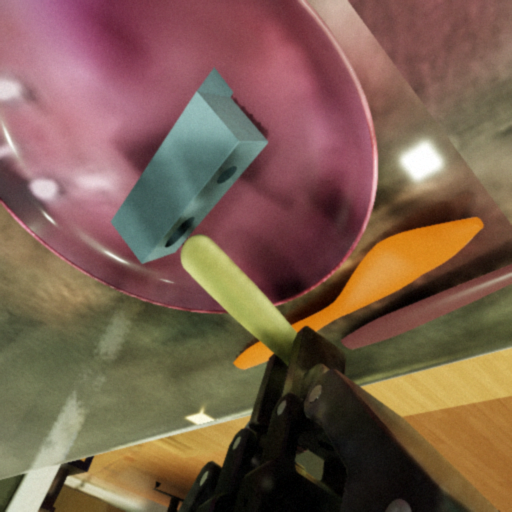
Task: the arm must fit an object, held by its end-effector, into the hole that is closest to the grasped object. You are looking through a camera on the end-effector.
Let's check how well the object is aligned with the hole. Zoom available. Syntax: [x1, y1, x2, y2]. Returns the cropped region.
[90, 160, 330, 400]
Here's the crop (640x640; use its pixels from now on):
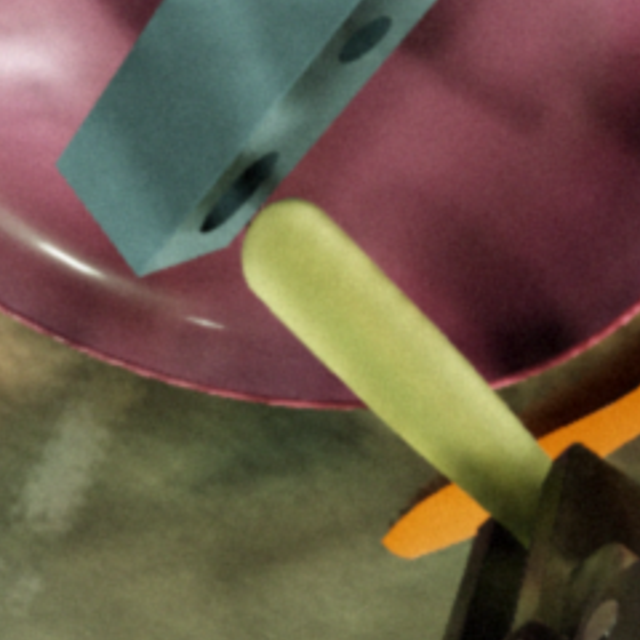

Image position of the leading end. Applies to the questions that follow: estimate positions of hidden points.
(255, 219)

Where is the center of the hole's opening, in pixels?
(239, 193)

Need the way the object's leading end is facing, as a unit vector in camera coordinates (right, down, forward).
[-0.70, -0.69, 0.16]

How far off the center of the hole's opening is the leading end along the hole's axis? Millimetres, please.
4 mm

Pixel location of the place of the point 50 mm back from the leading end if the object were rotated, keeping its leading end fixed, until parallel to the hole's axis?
(444, 462)

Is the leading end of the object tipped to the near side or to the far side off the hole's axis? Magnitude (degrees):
far side, 1.9°

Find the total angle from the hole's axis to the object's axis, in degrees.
6.4°

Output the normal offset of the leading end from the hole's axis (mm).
2 mm
